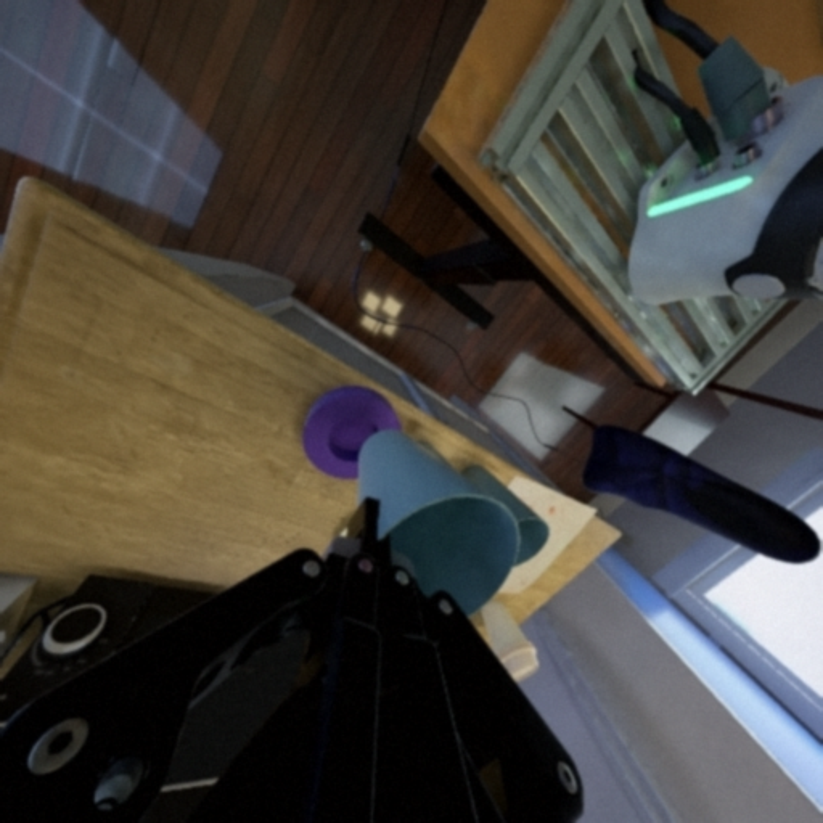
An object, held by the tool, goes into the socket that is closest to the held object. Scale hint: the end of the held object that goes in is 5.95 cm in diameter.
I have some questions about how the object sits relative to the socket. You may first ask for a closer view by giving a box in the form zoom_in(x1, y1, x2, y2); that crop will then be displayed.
zoom_in(230, 330, 560, 660)
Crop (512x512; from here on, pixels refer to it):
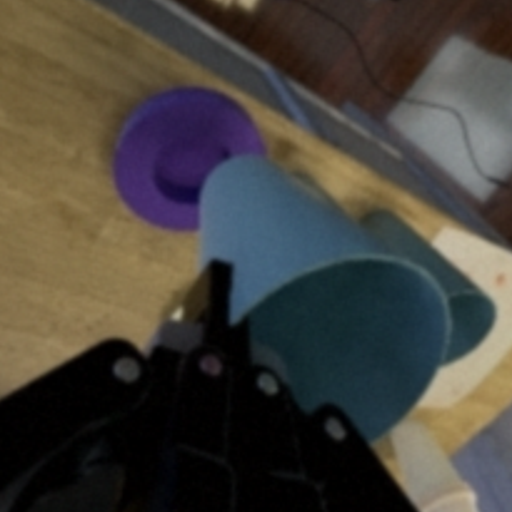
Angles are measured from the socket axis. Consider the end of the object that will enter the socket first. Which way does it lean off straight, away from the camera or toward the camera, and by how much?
Away from the camera, 7.0°
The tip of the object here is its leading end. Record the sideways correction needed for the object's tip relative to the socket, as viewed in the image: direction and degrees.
Right, 5.0°
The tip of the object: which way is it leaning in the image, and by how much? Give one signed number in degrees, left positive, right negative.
5.0°
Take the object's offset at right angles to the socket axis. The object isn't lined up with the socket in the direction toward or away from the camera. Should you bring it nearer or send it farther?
Farther
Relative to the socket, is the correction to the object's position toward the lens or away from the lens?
Away from the lens
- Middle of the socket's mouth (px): [194, 171]
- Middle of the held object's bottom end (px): [244, 194]
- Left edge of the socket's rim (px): [152, 179]
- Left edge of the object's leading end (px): [201, 204]
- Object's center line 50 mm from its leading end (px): [267, 240]
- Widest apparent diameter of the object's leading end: 88 px
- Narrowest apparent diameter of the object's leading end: 75 px
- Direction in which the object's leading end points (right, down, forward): [-0.31, -0.30, 0.90]
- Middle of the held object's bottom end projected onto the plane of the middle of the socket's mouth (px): [230, 140]
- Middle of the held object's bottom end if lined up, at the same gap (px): [199, 232]
